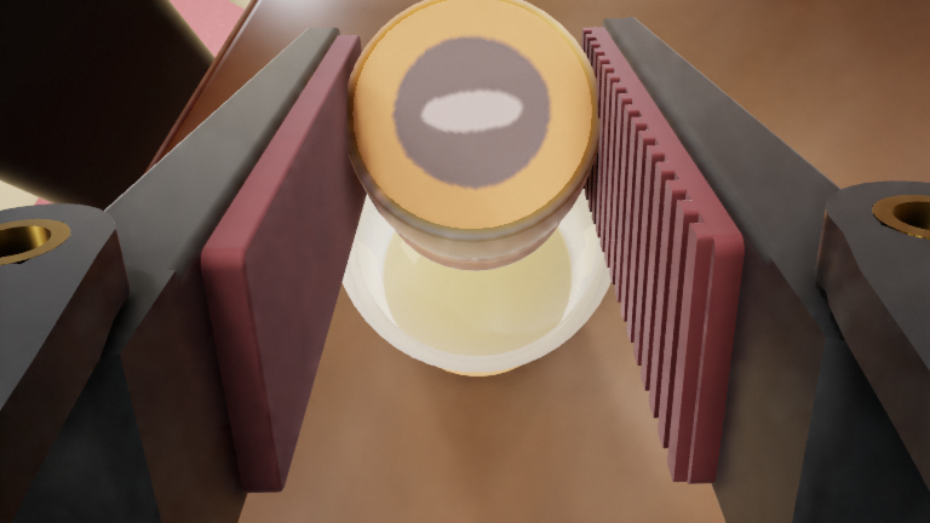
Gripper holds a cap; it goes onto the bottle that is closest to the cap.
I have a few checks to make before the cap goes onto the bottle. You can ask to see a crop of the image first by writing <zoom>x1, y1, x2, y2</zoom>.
<zoom>290, 0, 810, 520</zoom>
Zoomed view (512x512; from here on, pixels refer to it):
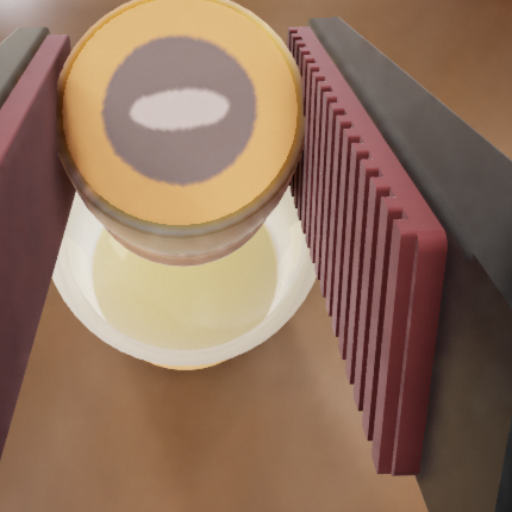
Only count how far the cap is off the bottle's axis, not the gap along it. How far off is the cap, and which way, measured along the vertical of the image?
4 mm toward the bottom
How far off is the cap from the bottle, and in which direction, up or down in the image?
4 mm down
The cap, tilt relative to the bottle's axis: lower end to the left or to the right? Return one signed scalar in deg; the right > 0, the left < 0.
1
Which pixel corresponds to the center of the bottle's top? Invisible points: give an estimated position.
[182, 162]
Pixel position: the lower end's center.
[181, 139]
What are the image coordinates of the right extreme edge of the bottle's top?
[278, 162]
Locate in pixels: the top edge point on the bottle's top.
[182, 70]
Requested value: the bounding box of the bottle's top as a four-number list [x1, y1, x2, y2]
[88, 71, 277, 255]
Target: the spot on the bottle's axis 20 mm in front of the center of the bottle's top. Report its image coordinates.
[182, 128]
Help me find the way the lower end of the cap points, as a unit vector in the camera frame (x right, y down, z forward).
[0.03, 0.13, 0.99]
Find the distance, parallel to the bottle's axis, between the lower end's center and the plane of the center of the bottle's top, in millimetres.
Unclear when looking along the axis: about 15 to 31 mm. A side view would settle it.
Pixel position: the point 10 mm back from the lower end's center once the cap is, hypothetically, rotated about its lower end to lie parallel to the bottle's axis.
[180, 117]
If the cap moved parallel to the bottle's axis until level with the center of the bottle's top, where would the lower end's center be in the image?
[182, 186]
